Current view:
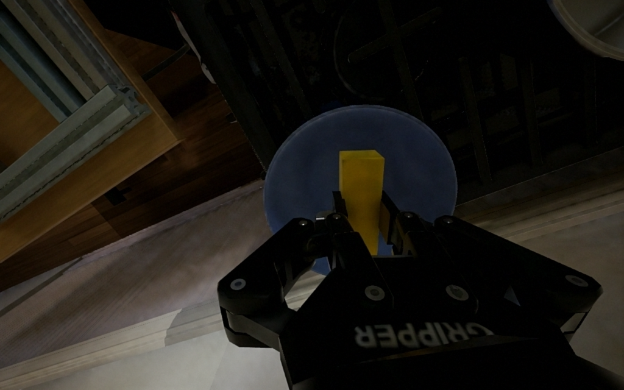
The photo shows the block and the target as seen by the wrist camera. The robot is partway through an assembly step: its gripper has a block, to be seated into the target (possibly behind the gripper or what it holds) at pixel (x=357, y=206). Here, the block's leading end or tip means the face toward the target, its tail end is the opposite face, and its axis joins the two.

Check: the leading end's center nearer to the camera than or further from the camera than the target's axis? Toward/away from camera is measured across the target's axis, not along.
Nearer
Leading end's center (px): (355, 201)
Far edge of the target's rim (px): (377, 276)
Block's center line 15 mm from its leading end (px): (358, 209)
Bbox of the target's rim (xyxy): [265, 108, 454, 278]
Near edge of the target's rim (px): (329, 113)
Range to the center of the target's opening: 21.0 cm
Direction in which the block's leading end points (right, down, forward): [0.04, -0.37, 0.93]
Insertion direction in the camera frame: [0.05, -0.39, 0.92]
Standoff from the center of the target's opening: 20.0 mm
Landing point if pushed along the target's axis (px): (352, 191)
